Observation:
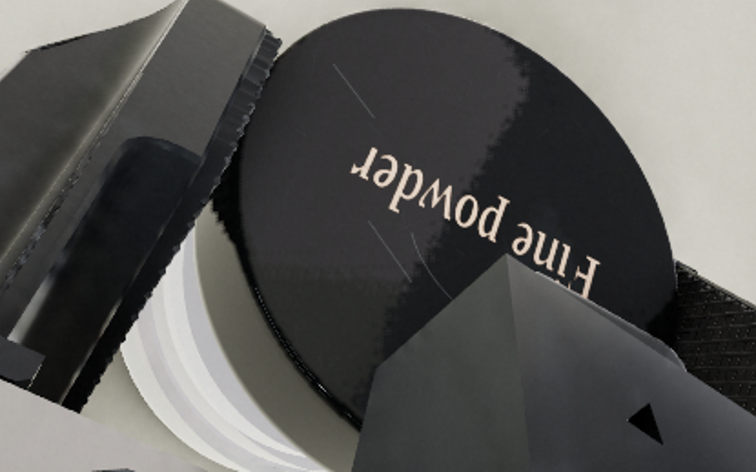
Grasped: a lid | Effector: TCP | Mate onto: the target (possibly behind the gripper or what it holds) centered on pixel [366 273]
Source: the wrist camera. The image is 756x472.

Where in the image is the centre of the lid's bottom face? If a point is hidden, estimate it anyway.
(424, 265)
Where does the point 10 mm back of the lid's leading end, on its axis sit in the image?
(471, 229)
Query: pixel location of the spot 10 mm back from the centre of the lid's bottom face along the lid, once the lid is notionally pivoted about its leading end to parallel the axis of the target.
(469, 256)
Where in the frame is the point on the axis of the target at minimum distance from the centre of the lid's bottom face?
(425, 261)
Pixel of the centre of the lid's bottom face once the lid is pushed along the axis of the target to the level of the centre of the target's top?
(366, 277)
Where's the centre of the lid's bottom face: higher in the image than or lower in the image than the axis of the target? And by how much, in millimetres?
lower, 0.4 mm
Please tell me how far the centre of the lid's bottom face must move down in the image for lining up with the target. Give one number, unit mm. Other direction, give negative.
-0.4
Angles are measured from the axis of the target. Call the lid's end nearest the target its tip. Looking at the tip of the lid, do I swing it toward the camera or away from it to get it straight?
Away
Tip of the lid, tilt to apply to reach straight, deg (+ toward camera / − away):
-7°
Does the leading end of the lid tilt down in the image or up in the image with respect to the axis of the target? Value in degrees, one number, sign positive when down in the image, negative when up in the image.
16
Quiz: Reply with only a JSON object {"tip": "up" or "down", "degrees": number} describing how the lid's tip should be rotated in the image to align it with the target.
{"tip": "up", "degrees": 16}
